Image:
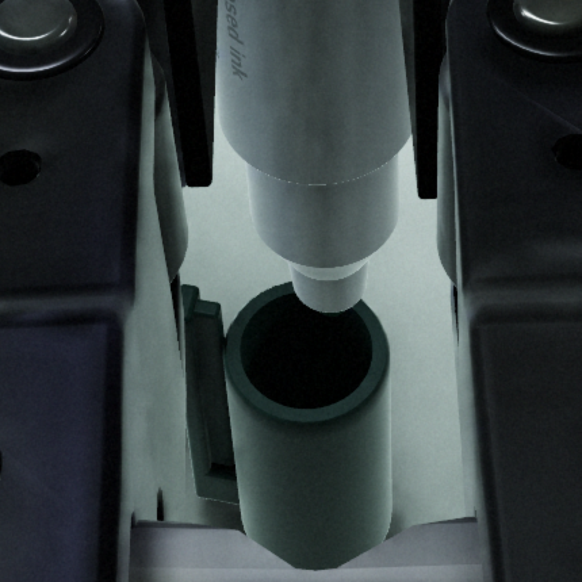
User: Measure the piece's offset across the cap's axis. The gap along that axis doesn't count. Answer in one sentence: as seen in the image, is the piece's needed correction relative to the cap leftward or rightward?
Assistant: Its needed correction is leftward.

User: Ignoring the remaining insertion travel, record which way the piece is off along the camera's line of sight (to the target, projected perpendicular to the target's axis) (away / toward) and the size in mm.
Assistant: Toward, 7 mm

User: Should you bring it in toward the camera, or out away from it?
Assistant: Out away from it

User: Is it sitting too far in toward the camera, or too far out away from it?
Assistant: Too far in toward the camera
